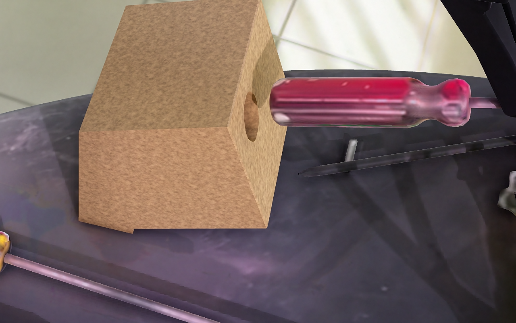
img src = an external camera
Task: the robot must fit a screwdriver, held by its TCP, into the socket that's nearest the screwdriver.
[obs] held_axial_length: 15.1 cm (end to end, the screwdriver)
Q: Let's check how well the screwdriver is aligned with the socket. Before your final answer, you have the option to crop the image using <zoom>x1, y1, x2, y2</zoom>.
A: <zoom>210, 0, 490, 280</zoom>
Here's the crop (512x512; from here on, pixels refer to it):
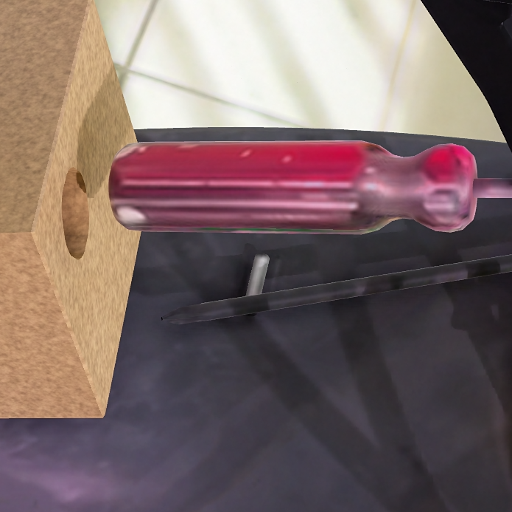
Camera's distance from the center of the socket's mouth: 33.9 cm
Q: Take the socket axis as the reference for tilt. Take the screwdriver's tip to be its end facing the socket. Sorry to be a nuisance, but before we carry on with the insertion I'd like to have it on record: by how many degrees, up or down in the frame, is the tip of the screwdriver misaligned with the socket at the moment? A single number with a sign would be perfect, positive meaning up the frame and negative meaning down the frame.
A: +3°
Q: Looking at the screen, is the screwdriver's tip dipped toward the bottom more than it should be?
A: No
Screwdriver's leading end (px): [114, 186]
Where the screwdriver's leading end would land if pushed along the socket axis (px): [72, 188]
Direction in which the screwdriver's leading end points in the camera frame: [-0.93, -0.03, 0.37]
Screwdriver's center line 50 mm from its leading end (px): [374, 187]
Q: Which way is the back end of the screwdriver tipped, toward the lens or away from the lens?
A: Toward the lens
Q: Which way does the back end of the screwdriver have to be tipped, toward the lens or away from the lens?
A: Away from the lens
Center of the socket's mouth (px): [75, 213]
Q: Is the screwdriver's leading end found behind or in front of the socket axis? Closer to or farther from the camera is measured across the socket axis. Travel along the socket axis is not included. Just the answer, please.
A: In front
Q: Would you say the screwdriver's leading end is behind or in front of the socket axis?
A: In front
